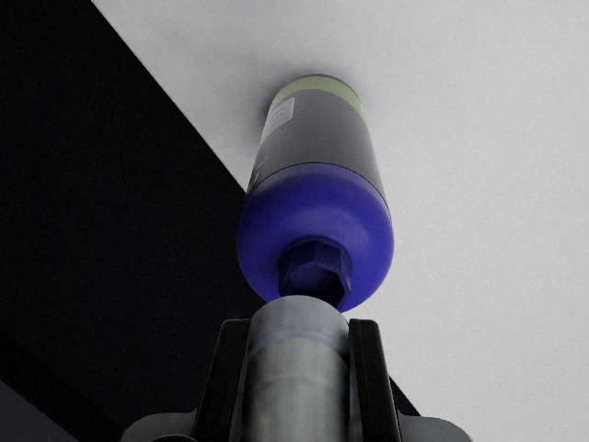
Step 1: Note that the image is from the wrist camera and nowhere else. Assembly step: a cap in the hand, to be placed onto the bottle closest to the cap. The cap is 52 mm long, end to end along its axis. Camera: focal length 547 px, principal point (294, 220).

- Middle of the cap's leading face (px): (298, 339)
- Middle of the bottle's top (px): (314, 291)
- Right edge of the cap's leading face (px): (350, 340)
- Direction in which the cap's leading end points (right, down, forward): [0.03, -0.40, 0.92]
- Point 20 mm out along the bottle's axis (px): (313, 339)
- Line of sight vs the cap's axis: 36°
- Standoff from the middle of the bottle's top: 20.6 mm
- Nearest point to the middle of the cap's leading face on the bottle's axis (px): (313, 341)
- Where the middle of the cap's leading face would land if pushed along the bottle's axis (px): (300, 289)

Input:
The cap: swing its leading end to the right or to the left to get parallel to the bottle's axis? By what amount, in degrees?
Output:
0°

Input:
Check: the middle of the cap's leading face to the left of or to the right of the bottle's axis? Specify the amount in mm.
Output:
Left, 3.7 mm

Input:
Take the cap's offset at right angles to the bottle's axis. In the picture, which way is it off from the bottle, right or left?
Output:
left

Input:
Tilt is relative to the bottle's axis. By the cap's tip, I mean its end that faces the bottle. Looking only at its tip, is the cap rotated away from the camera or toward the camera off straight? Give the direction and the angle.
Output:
Away from the camera, 4°

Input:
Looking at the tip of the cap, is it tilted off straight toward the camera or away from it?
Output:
Away
